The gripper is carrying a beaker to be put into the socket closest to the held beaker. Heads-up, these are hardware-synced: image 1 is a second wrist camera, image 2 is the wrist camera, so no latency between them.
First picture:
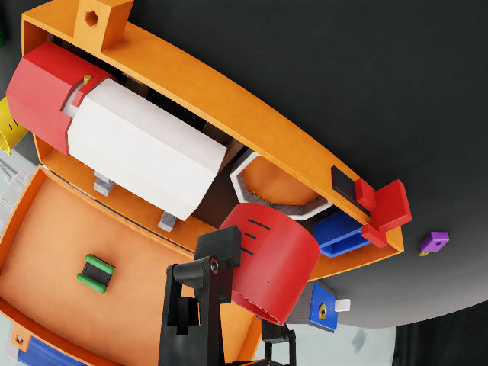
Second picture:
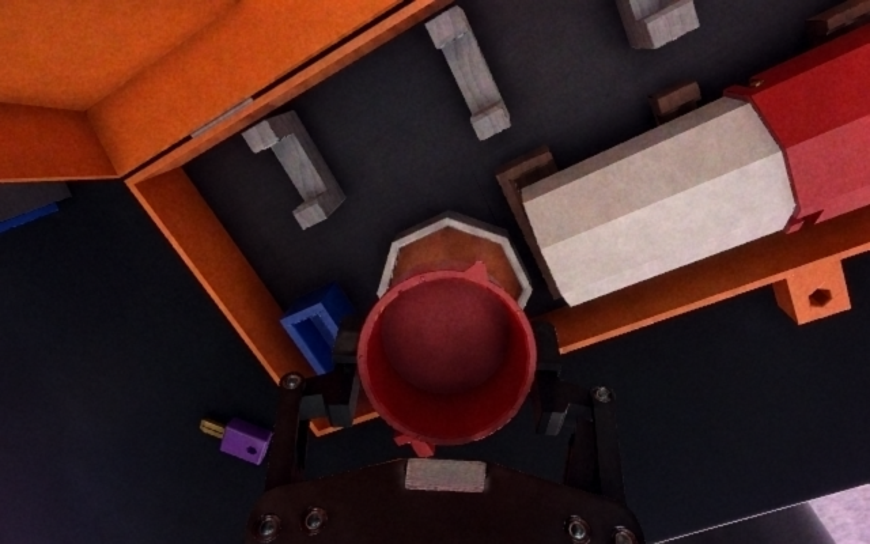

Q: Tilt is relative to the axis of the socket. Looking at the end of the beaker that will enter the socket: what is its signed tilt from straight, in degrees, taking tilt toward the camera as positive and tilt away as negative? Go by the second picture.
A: -20.2°

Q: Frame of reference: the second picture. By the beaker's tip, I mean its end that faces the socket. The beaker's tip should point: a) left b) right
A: b

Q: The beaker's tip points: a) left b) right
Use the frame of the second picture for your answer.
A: a
